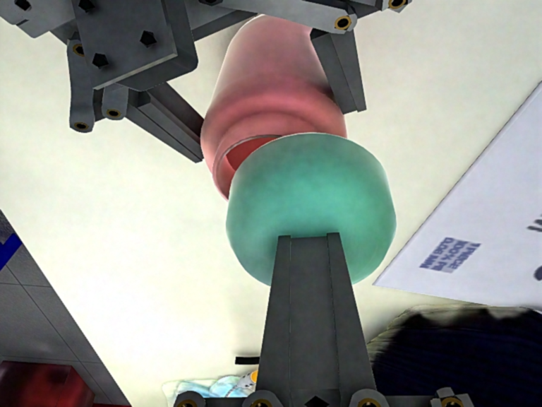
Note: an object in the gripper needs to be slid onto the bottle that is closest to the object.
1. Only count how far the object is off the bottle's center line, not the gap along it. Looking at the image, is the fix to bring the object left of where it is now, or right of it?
The fix is to bring it left.
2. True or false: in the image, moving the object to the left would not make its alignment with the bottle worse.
True
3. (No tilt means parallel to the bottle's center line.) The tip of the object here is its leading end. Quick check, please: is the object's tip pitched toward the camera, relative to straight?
No
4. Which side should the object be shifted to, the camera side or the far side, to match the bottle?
The camera side, 2.1 mm.
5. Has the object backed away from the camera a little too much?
Yes
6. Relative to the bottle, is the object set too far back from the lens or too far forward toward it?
Too far back from the lens, 2.1 mm.
